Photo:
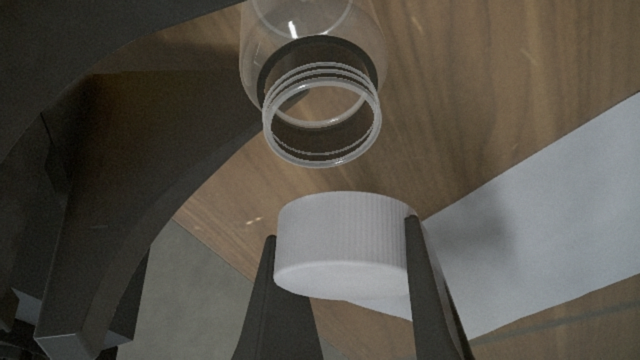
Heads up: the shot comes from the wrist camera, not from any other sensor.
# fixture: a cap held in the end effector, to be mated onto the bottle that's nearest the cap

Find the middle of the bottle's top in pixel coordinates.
(323, 129)
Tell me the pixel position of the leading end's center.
(343, 217)
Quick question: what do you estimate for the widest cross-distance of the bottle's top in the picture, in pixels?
119 px
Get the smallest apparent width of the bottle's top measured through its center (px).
88 px
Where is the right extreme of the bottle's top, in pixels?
(382, 120)
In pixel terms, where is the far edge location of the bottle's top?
(329, 169)
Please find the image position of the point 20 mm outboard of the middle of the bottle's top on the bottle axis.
(330, 184)
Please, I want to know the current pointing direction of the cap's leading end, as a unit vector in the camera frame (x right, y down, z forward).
[0.04, -0.89, 0.45]
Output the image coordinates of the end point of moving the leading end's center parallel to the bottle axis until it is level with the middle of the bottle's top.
(335, 162)
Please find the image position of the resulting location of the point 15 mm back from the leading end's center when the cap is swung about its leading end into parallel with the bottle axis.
(351, 266)
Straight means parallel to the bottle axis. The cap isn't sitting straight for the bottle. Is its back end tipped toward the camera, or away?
Away
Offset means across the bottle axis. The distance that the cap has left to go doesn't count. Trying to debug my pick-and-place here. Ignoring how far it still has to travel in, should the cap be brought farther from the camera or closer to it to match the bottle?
Closer
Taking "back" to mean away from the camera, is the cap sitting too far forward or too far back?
too far back
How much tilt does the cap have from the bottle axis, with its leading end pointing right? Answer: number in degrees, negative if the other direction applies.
+9
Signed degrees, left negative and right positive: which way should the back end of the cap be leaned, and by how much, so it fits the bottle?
+9°
